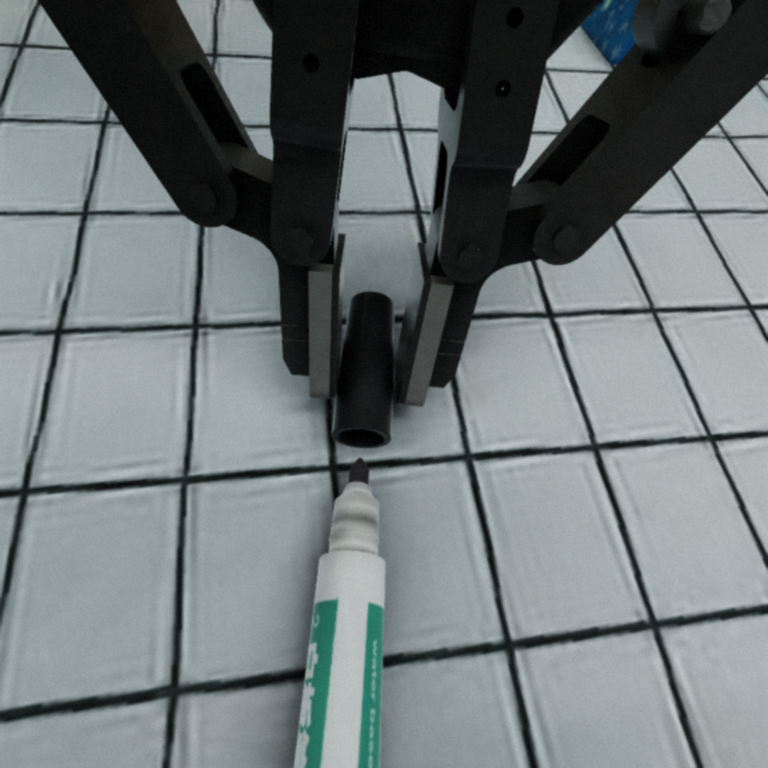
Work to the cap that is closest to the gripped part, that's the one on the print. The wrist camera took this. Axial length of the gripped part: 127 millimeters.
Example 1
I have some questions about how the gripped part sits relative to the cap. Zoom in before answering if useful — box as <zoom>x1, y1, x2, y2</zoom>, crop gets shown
<zoom>250, 400, 440, 590</zoom>
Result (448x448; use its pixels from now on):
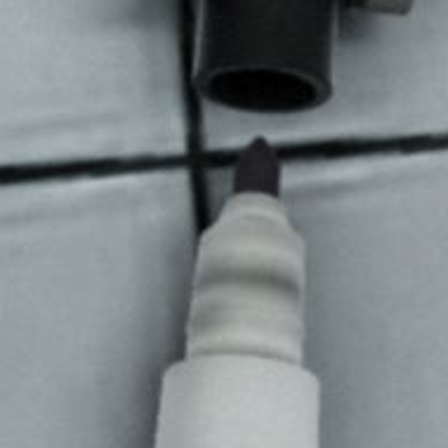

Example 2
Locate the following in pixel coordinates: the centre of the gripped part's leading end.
(259, 138)

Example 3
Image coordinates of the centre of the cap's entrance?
(262, 90)

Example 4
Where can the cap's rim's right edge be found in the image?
(316, 94)

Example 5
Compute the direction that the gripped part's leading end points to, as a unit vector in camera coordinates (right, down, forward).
[0.04, -0.79, 0.61]

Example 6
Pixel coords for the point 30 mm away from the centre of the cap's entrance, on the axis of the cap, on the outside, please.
(240, 373)

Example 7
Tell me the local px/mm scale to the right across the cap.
9.0

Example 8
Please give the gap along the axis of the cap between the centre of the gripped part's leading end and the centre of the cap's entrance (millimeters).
5.5 mm

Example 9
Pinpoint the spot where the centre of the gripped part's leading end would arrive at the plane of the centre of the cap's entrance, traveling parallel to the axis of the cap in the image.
(263, 91)

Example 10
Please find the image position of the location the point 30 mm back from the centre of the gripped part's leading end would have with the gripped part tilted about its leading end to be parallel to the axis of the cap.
(237, 434)

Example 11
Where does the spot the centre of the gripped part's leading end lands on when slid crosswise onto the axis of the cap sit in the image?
(258, 137)

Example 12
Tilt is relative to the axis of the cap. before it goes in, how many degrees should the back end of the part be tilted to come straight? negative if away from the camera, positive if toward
-10°

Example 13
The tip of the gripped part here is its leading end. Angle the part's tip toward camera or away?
toward

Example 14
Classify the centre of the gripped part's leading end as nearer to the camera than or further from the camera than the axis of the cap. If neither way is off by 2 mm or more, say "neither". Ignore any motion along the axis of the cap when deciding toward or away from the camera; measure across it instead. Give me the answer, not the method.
neither
